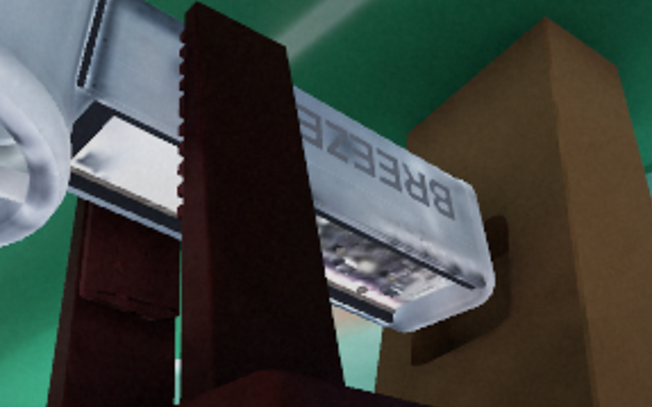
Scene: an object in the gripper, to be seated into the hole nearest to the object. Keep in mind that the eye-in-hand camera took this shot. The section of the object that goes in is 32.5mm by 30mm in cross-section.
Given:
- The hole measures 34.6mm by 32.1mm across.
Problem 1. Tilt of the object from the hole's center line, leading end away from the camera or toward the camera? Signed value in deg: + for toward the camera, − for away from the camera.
-18

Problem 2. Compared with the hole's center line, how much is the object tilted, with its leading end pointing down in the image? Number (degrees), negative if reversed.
-5

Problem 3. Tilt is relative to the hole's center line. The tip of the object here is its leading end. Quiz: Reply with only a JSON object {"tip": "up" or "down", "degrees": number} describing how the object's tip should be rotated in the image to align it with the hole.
{"tip": "down", "degrees": 5}

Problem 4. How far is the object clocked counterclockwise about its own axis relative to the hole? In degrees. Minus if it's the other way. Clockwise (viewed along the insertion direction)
-1

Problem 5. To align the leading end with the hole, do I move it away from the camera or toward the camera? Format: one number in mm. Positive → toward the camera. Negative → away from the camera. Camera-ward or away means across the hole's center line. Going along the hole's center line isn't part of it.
0.8

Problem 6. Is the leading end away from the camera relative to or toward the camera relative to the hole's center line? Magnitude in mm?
Away, 0.8 mm
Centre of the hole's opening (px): (458, 288)
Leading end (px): (434, 257)
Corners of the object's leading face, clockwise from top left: (381, 225), (473, 175), (501, 298), (395, 339)
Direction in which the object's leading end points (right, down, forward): [0.83, 0.42, 0.37]
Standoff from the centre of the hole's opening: 9.1 mm
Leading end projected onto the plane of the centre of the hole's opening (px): (464, 277)
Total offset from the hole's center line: 3.2 mm
